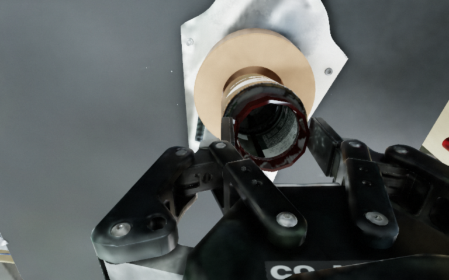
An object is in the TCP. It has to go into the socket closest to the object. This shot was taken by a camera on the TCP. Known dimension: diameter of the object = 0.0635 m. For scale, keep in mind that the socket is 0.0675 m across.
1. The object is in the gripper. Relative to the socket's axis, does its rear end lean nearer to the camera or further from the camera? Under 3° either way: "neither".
Nearer
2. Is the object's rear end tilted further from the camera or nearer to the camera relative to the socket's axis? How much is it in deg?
Nearer, 10°
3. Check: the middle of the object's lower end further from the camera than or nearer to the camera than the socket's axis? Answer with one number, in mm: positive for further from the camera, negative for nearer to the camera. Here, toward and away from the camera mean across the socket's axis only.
4.2
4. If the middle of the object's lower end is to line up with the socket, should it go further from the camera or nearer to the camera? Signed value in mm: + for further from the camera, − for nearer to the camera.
-4.2
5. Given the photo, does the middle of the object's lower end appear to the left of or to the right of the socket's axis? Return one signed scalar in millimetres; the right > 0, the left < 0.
-3.2
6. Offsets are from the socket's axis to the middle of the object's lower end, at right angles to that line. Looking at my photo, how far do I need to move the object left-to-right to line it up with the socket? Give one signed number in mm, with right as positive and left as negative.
+3.2 mm
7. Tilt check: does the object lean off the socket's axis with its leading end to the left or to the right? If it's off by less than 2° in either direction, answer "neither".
Left
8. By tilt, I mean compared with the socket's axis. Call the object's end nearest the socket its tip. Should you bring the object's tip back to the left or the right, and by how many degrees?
The right, 6°
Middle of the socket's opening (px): x=253, y=97
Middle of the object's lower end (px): x=251, y=104
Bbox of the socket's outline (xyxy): [221, 66, 285, 126]
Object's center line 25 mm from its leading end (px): x=254, y=109
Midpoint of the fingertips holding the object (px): x=269, y=129
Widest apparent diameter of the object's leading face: 58 px
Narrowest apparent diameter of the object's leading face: 56 px
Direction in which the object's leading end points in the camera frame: [-0.02, -0.32, 0.95]
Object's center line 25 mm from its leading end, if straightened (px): x=252, y=113
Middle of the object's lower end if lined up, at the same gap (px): x=253, y=100
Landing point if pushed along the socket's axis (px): x=250, y=101
